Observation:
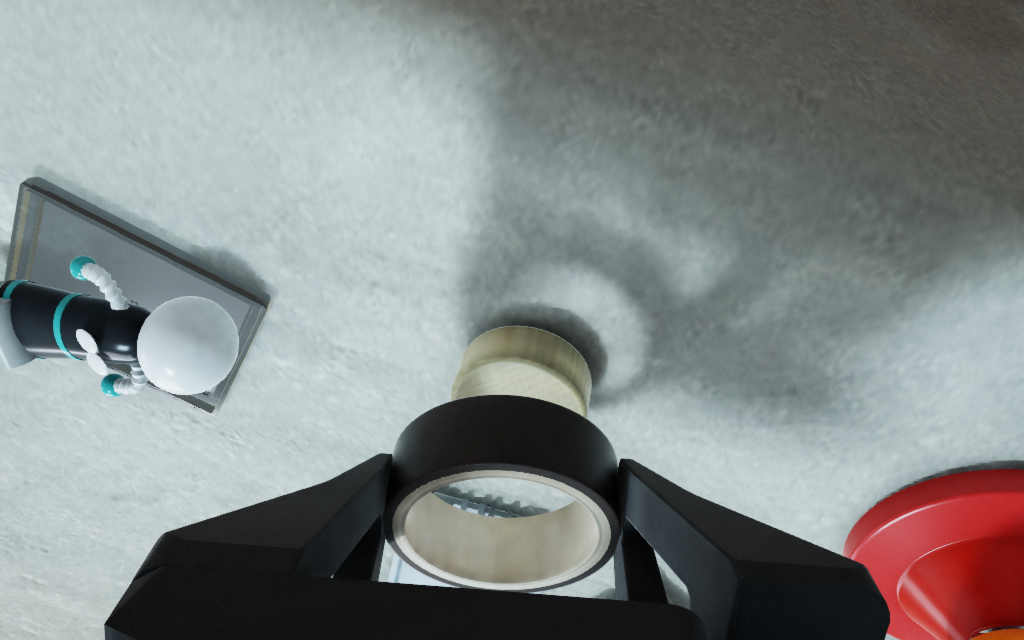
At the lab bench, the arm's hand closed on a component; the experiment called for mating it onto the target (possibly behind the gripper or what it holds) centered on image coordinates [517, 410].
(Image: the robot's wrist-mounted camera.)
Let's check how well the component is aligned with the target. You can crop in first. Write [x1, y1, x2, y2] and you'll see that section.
[270, 240, 620, 590]
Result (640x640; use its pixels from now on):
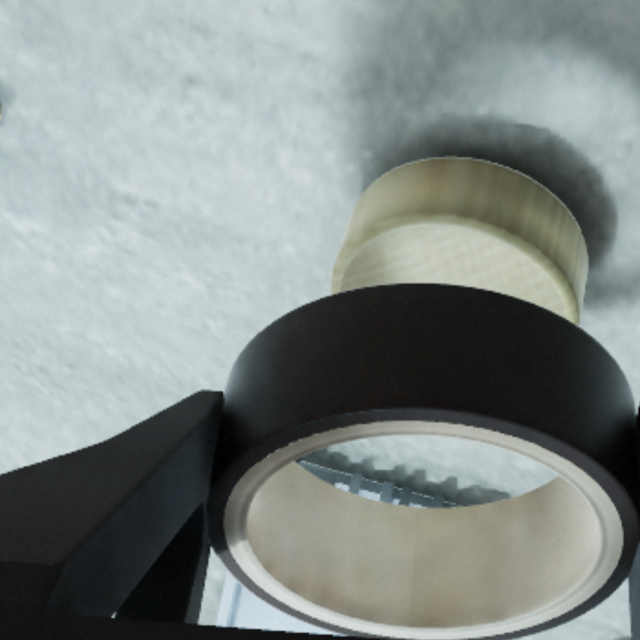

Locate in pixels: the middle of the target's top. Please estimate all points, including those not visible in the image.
x=452, y=311

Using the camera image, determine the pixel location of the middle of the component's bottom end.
x=429, y=415

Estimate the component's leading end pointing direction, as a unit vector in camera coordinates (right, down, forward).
[0.04, -0.70, 0.72]

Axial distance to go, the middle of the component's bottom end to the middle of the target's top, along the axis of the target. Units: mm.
17.0 mm

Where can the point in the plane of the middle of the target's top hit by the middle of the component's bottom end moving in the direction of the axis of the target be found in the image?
x=454, y=312

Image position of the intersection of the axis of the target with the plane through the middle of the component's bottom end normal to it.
x=427, y=413

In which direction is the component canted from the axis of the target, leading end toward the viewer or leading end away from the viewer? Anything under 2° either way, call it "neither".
toward

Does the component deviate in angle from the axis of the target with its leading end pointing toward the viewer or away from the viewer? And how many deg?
toward, 3°

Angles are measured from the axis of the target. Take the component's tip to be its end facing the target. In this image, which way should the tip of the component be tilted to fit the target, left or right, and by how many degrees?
Right, 8 degrees

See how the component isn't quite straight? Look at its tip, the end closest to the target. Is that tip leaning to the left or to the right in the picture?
Left
